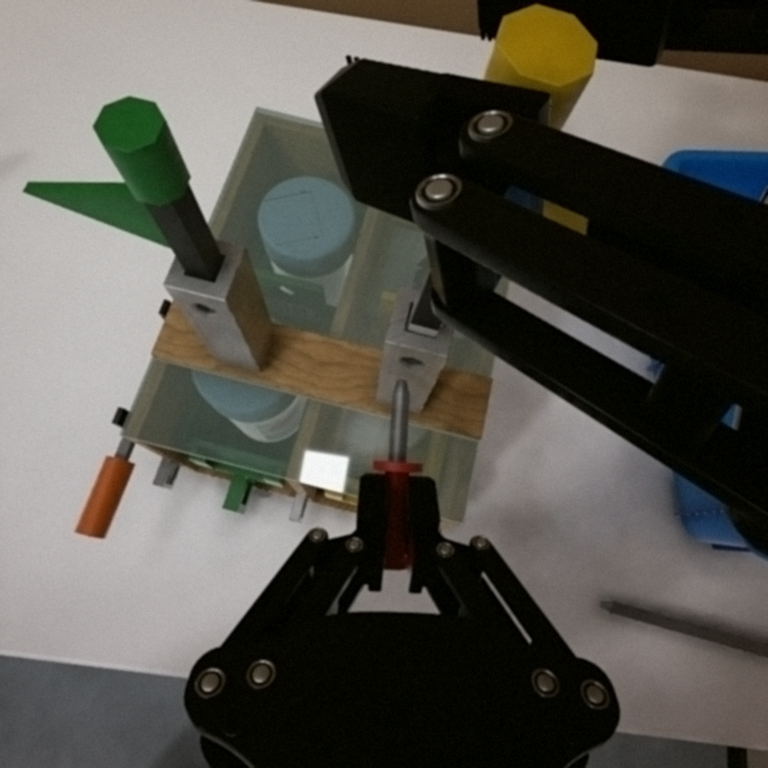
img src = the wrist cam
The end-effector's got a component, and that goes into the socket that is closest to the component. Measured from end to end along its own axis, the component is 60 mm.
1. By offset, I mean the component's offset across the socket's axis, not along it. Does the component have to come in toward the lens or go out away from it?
in

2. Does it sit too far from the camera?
Yes.

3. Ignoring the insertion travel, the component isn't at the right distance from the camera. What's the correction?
Bring it closer to the camera.

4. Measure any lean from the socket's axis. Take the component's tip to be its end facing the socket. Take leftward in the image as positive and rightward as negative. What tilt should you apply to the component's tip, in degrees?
-11°

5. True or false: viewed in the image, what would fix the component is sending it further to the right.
True

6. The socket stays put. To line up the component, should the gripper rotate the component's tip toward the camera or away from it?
Rotate the tip 10° away from the camera.

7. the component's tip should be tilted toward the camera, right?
no
